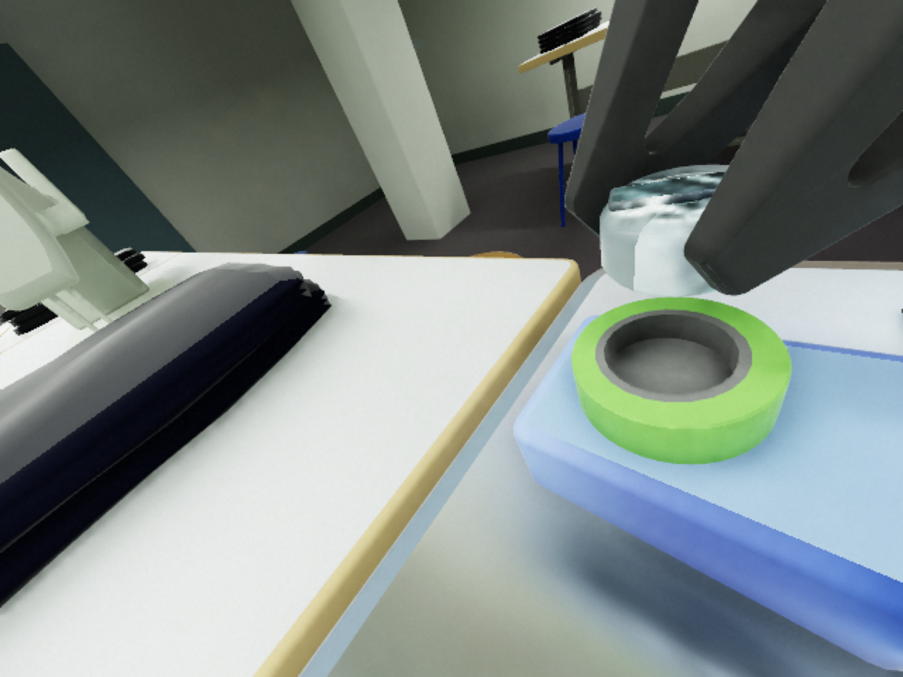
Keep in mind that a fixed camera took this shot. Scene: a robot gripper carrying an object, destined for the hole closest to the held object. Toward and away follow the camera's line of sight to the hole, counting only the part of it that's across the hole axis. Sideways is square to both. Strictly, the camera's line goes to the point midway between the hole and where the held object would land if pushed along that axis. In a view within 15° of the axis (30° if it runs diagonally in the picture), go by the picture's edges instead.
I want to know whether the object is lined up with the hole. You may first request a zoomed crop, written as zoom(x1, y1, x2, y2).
zoom(520, 90, 890, 460)
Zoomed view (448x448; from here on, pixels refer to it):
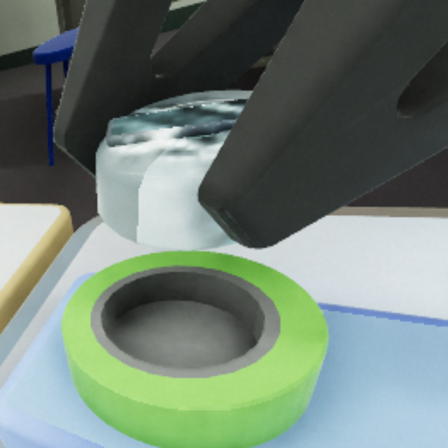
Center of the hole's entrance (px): (175, 315)
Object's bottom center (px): (185, 200)
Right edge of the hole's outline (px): (265, 317)
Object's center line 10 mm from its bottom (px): (194, 133)
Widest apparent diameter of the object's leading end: 195 px
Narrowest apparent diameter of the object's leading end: 94 px
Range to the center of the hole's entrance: 8.3 cm
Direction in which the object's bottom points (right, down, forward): [0.32, 0.69, 0.65]
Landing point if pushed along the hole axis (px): (182, 310)
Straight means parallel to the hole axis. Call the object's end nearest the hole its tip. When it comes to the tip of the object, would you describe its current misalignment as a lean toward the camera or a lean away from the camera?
Away
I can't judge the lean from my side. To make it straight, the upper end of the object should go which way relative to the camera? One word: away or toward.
away
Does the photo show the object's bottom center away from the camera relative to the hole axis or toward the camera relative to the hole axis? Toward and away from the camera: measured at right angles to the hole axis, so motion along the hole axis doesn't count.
Away
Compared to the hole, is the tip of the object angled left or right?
Left.
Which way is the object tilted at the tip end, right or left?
Left
